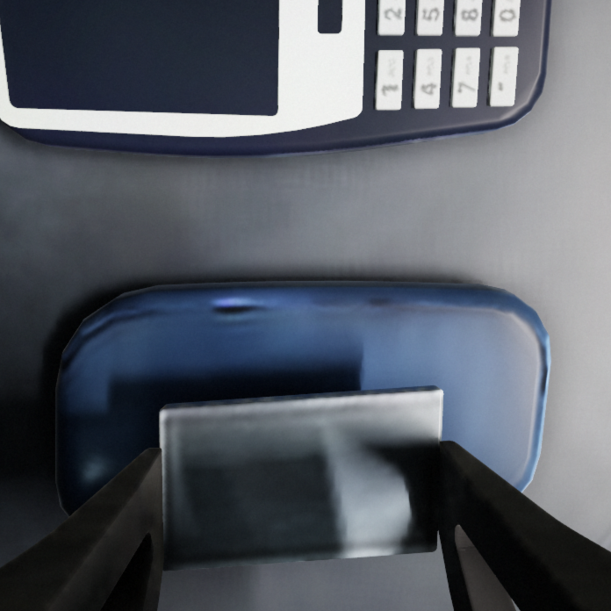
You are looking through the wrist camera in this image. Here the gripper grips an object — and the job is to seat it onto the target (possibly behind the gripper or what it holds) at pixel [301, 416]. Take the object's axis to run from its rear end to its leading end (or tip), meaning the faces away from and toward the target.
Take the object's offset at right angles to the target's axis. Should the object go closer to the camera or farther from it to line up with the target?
Closer
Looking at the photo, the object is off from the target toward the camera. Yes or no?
No
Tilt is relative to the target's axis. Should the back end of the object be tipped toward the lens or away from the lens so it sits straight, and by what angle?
Away from the lens, 9.8°
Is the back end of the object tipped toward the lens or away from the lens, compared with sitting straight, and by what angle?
Toward the lens, 9.8°
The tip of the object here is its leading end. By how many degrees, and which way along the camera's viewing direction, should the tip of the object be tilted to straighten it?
9.8° toward the camera
